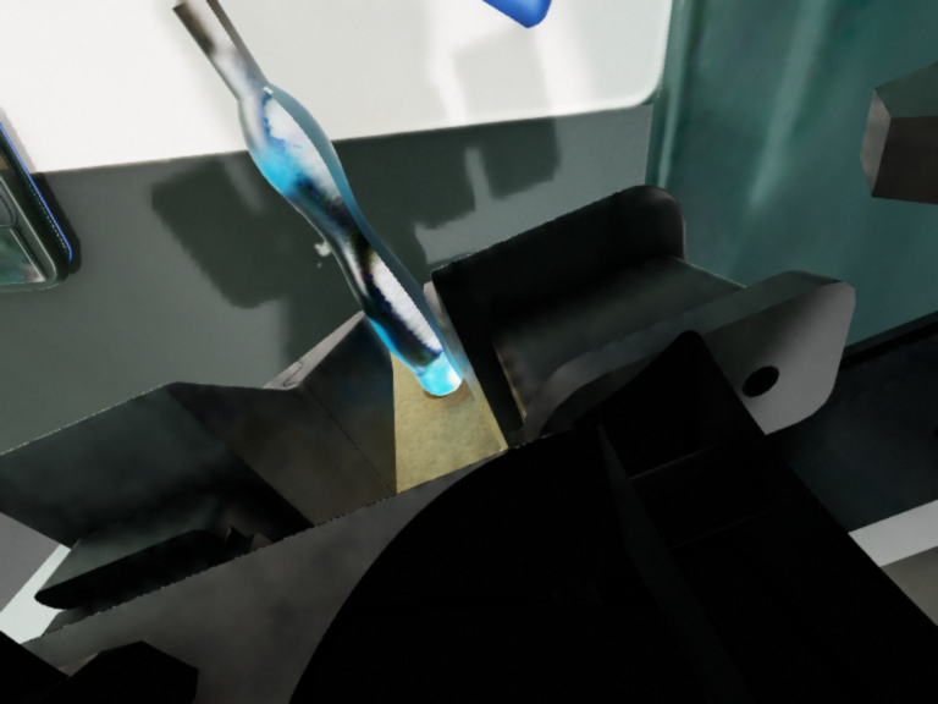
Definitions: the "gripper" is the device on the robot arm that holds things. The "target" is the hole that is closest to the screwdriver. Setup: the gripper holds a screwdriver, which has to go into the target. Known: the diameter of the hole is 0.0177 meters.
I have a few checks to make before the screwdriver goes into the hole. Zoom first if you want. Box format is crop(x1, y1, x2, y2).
crop(310, 180, 580, 450)
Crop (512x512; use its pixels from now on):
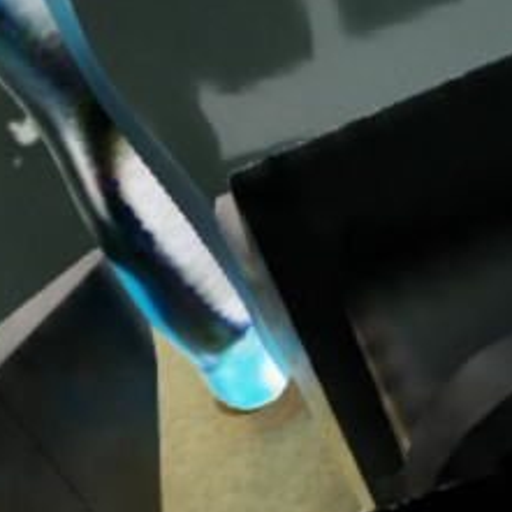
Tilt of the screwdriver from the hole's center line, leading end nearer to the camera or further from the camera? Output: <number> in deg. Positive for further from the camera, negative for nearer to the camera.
21
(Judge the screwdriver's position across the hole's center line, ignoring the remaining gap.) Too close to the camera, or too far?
Too close.
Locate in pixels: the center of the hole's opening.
x=251, y=387
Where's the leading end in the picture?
x=257, y=380
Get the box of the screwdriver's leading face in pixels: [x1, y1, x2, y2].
[224, 350, 291, 412]
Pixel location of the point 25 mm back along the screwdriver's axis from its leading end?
x=209, y=308
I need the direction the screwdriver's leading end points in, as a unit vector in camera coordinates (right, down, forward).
[0.28, 0.56, 0.78]
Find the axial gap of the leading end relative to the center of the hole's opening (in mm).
6.5
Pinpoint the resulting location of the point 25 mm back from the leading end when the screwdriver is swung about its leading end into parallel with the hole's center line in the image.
x=205, y=277
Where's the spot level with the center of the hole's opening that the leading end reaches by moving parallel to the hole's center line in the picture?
x=269, y=403
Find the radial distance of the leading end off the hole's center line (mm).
8.8
